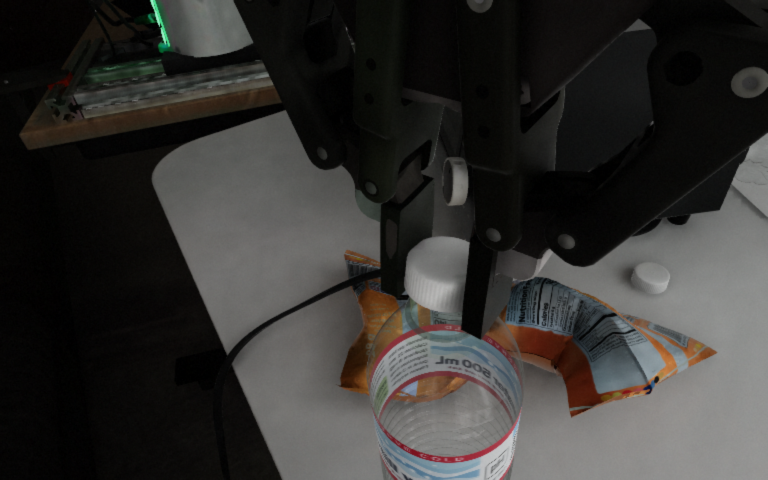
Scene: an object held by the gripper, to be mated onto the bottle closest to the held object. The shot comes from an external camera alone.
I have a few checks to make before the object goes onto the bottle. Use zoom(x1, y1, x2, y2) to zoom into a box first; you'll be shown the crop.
zoom(380, 200, 540, 360)
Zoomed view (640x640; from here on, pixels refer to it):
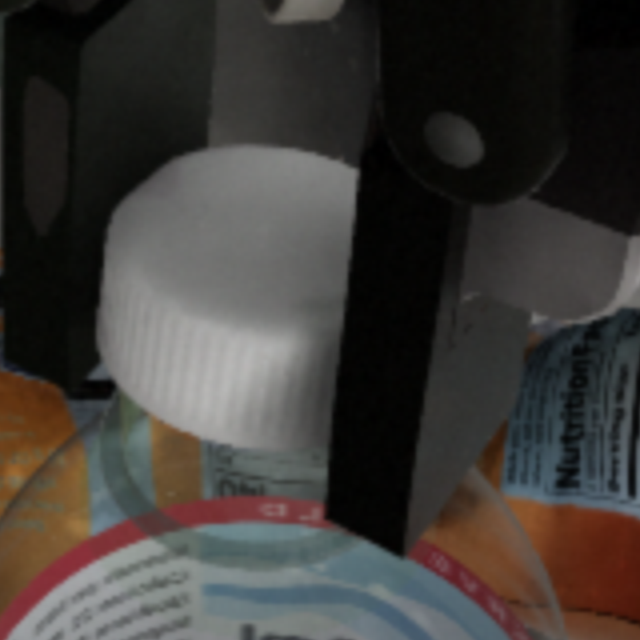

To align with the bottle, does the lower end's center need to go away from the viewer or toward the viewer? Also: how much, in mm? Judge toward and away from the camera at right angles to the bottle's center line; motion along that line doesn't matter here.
away, 0.4 mm

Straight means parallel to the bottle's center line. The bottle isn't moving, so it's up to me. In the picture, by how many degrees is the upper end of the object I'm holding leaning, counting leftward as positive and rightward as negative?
-7°

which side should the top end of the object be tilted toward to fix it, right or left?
left

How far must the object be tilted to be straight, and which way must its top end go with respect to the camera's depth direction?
6 degrees, top end toward the camera

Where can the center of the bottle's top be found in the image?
(256,434)

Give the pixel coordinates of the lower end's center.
(256,338)

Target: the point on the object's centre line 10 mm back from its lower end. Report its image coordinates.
(270,244)

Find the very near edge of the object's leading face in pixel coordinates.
(260,449)

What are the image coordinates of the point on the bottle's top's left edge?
(98,433)

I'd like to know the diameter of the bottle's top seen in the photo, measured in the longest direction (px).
319 px

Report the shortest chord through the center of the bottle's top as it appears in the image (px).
238 px

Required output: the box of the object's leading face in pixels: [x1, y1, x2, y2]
[96, 240, 419, 450]

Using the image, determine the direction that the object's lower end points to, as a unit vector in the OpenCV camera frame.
[-0.04, 0.82, 0.58]

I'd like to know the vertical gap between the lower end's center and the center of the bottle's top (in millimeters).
12.5 mm

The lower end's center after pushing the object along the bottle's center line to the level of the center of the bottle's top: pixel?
(258,437)

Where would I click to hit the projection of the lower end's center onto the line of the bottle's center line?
(255,335)
